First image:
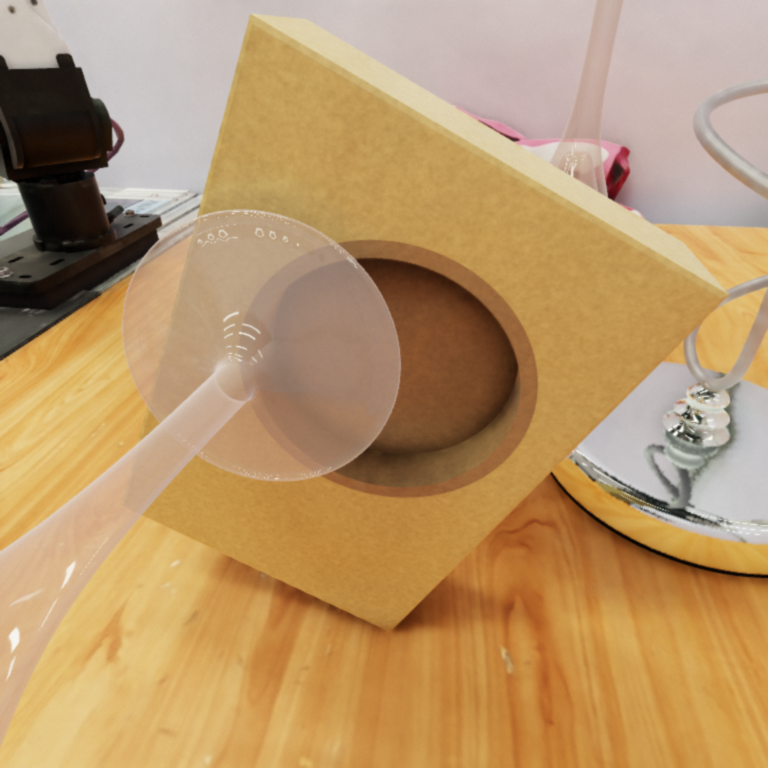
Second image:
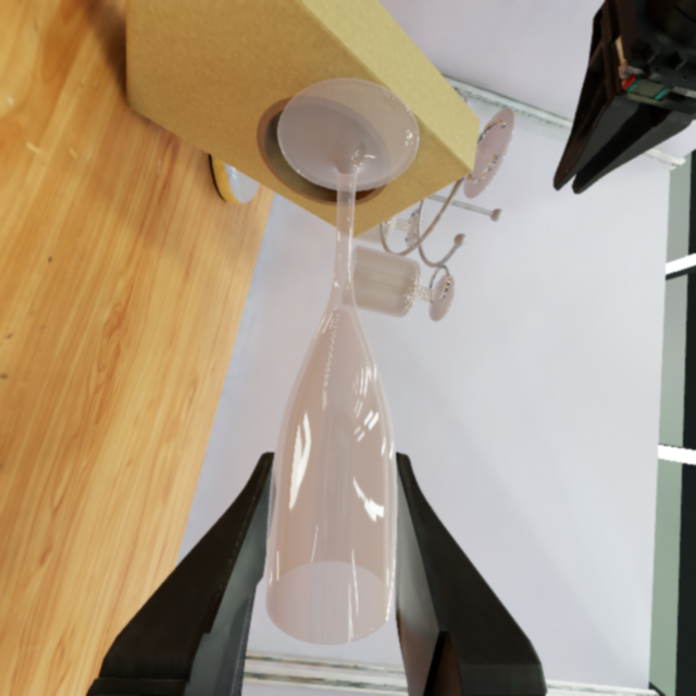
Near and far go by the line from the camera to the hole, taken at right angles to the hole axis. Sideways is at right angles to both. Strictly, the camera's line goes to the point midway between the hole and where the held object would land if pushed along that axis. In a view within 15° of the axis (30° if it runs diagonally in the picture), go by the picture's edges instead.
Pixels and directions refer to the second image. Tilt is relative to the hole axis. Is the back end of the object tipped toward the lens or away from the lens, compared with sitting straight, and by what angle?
Away from the lens, 2°
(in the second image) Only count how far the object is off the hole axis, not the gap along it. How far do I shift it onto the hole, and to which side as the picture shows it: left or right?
10 mm to the left
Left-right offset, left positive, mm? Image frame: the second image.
-10 mm
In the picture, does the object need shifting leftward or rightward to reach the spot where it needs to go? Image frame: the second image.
It needs shifting leftward.
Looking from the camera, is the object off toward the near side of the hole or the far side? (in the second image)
Near side
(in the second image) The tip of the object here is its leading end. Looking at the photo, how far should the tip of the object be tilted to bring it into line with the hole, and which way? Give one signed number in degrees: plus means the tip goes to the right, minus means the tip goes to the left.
10°
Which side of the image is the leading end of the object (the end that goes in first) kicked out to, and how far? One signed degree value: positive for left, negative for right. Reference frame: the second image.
10°
